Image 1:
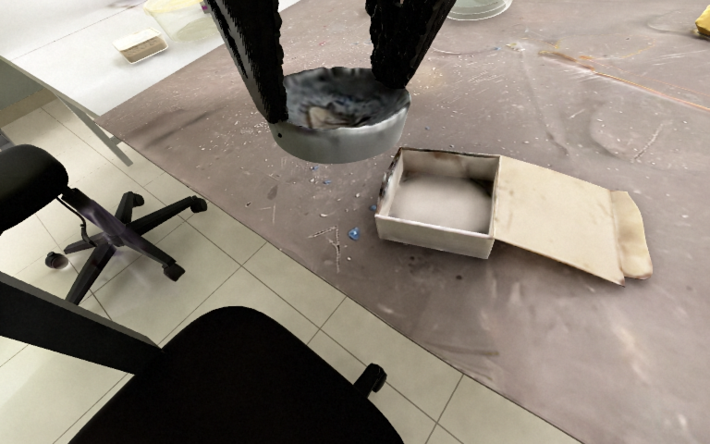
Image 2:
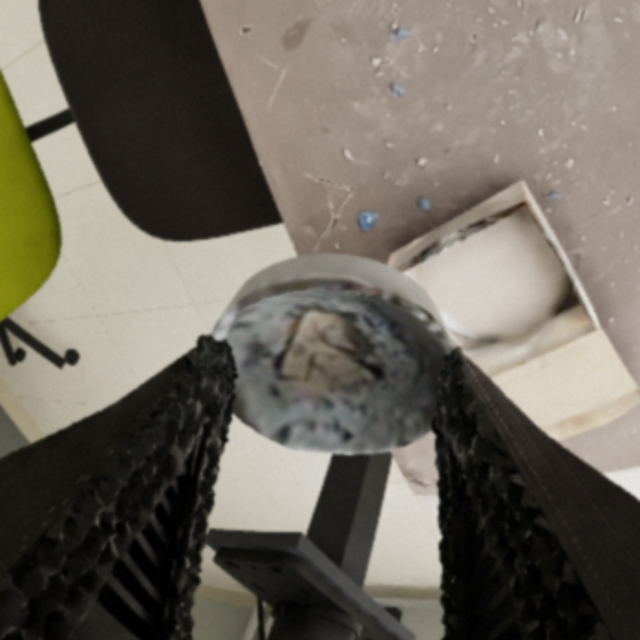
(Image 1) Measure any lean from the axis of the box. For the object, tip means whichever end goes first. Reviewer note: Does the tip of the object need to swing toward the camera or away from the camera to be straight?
The tip needs to swing 6° away from the camera.
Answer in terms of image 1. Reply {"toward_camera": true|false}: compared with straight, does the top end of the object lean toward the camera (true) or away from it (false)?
{"toward_camera": false}
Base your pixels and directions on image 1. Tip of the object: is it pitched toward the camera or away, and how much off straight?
Toward, 6°
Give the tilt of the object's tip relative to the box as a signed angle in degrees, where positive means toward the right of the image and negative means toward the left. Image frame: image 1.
-9°
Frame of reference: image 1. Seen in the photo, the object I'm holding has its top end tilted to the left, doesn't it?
No
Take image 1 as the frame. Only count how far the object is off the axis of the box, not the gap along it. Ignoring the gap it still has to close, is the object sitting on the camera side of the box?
Yes
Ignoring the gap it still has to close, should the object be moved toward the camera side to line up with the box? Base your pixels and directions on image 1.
No
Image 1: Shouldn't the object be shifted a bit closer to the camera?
No
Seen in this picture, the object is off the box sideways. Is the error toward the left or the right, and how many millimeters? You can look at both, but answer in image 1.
Toward the left, 42.2 mm
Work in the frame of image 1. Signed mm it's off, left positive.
42.2 mm
